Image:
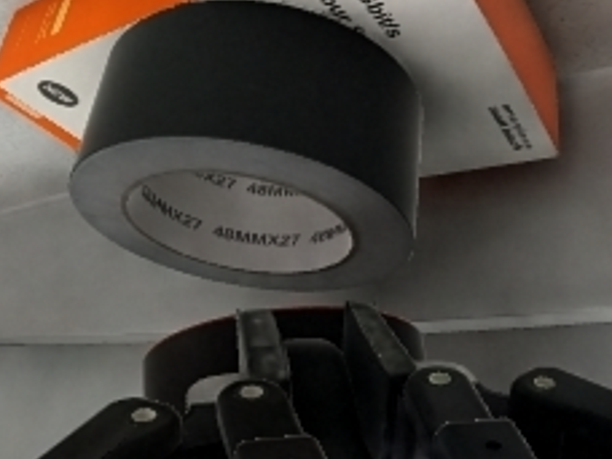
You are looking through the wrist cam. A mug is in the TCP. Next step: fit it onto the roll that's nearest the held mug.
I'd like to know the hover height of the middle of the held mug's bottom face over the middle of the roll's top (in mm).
40.6 mm
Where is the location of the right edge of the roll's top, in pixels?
(409, 260)
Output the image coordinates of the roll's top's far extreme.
(234, 286)
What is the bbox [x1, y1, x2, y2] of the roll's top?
[68, 136, 414, 292]
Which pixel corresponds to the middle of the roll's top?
(238, 229)
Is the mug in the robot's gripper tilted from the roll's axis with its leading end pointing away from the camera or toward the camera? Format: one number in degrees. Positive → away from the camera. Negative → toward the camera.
5
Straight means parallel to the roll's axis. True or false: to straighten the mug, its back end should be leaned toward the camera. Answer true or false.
false
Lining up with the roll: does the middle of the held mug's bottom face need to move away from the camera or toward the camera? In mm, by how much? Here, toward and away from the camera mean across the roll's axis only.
Can't tell exactly from this view: somewhere between 3.0 mm toward and 7.0 mm away. A closer look or another angle would help.
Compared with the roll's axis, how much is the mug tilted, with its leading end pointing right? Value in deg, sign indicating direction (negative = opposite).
-14
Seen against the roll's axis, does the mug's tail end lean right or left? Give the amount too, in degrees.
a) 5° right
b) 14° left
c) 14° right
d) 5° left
c
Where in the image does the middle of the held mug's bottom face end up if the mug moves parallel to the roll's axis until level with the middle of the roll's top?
(302, 239)
